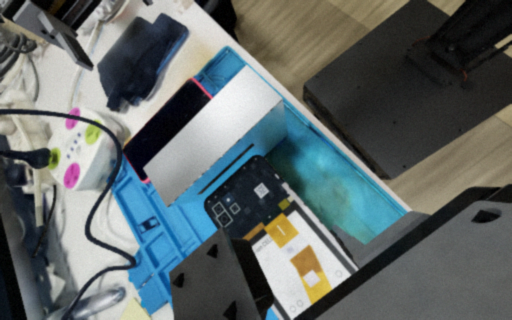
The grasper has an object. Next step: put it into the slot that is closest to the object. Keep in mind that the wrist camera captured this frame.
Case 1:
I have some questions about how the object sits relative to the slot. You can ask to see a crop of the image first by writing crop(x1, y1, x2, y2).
crop(150, 80, 390, 320)
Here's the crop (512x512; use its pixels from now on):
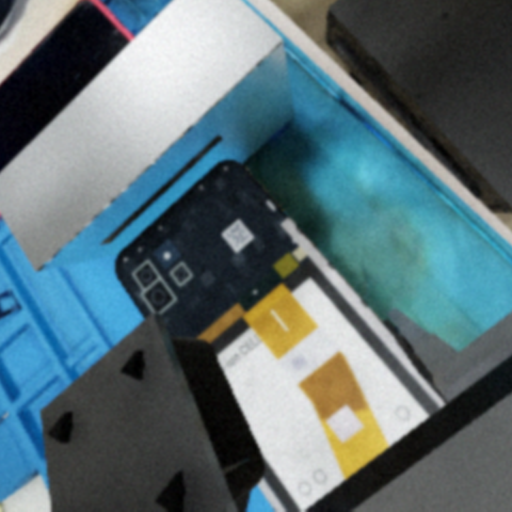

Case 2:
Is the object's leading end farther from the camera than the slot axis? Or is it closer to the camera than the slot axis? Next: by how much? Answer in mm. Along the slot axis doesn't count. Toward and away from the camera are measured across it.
Unclear from this view: somewhere between 10.0 mm closer and 3.0 mm farther. I'd look again from closer, or from another side.
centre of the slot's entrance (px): (161, 191)
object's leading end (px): (170, 208)
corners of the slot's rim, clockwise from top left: (99, 245), (218, 134), (223, 138), (109, 243)
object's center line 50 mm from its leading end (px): (243, 303)
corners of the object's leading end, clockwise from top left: (112, 257), (222, 157), (227, 160), (121, 255)
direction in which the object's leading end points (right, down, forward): [-0.63, -0.73, 0.25]
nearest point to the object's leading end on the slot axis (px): (174, 208)
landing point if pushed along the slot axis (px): (156, 190)
